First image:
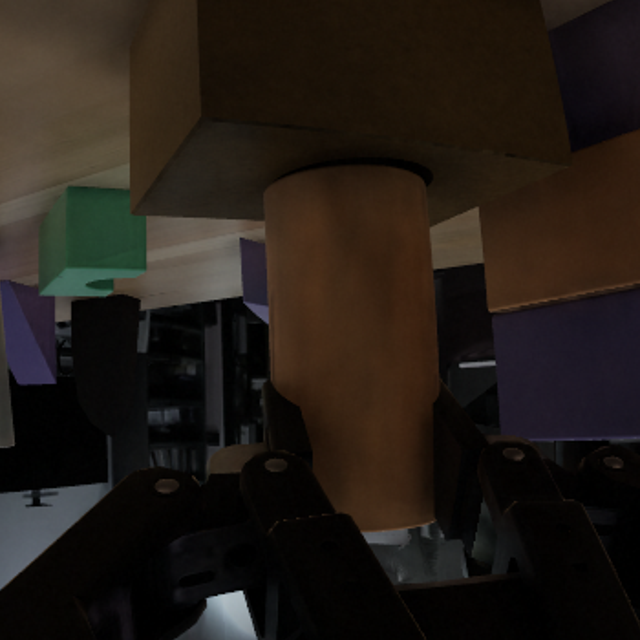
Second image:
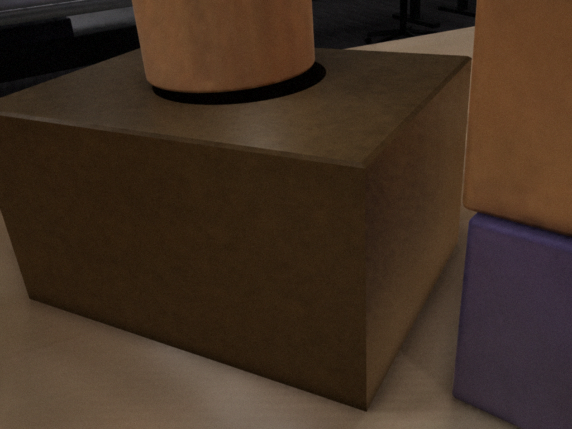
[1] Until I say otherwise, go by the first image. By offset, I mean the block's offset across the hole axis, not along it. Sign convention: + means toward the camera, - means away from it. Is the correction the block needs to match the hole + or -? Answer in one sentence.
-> The correction is -.
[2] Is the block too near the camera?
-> Yes
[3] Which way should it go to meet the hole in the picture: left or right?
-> Right
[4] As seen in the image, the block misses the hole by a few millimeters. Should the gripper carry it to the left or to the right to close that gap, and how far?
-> To the right, 1.8 mm
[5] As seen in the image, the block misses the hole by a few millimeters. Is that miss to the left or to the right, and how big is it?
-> To the left, 1.8 mm
